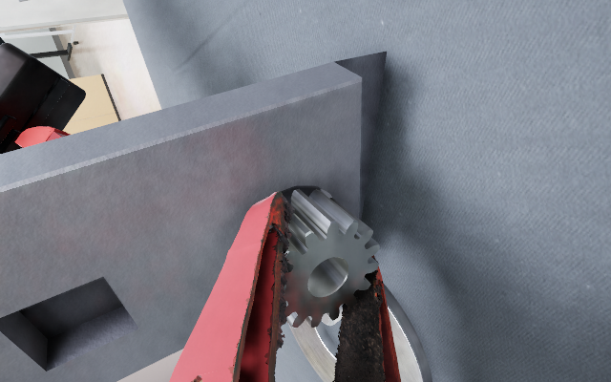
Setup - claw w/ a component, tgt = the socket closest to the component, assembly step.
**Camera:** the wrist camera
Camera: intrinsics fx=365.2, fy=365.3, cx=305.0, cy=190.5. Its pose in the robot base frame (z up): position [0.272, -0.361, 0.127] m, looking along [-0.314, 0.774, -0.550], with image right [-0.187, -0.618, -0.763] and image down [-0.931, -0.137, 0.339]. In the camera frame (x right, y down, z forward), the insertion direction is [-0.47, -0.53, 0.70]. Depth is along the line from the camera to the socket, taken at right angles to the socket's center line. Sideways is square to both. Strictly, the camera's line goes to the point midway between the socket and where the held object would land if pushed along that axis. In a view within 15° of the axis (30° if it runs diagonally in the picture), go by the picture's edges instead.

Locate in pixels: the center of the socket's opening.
[290, 232]
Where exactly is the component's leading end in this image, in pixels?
[295, 238]
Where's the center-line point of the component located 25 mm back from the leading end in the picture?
[328, 276]
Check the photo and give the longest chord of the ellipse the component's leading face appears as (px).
112 px
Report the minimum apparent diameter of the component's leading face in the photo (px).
82 px
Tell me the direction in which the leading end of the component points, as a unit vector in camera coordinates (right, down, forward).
[-0.46, -0.40, 0.79]
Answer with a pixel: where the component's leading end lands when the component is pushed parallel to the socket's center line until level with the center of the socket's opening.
[290, 232]
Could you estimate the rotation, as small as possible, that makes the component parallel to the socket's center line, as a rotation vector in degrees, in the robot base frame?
[0, -2, -9]
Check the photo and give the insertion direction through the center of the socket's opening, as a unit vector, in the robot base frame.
[0.36, 0.91, -0.21]
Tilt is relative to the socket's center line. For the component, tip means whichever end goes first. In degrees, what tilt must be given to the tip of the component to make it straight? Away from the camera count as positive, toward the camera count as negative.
-8°
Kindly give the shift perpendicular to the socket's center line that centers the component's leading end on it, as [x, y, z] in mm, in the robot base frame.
[0.1, 0.0, 0.1]
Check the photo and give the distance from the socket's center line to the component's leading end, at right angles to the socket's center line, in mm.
0 mm
